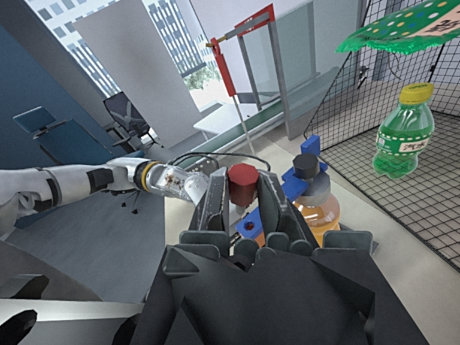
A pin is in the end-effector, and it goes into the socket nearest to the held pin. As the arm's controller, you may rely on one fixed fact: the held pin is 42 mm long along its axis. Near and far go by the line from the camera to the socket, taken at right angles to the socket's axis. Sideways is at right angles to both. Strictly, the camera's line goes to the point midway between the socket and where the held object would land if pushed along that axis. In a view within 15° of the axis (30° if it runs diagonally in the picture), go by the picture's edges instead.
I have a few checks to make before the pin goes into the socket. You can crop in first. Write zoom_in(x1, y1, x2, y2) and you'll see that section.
zoom_in(170, 150, 270, 250)
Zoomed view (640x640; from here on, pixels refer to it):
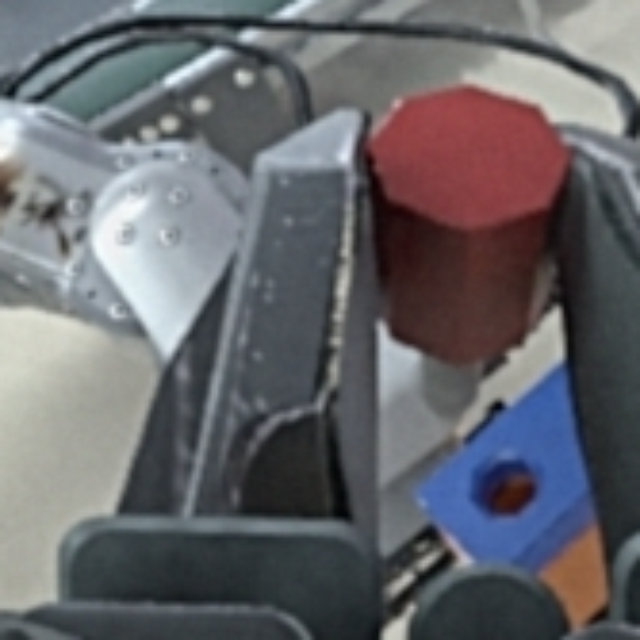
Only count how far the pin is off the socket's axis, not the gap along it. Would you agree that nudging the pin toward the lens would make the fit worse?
Yes
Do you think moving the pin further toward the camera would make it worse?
Yes
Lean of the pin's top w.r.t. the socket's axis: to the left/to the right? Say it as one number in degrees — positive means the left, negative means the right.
-19
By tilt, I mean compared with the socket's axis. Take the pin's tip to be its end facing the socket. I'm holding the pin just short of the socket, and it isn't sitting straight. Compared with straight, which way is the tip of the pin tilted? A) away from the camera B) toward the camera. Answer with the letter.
A
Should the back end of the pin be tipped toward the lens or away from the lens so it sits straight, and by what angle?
Away from the lens, 12°
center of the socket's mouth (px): (506, 483)
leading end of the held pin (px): (447, 406)
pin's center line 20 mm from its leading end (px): (456, 302)
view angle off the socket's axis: 34°
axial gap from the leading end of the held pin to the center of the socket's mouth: 24 mm
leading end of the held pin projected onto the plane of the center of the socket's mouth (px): (509, 508)
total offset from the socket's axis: 4 mm
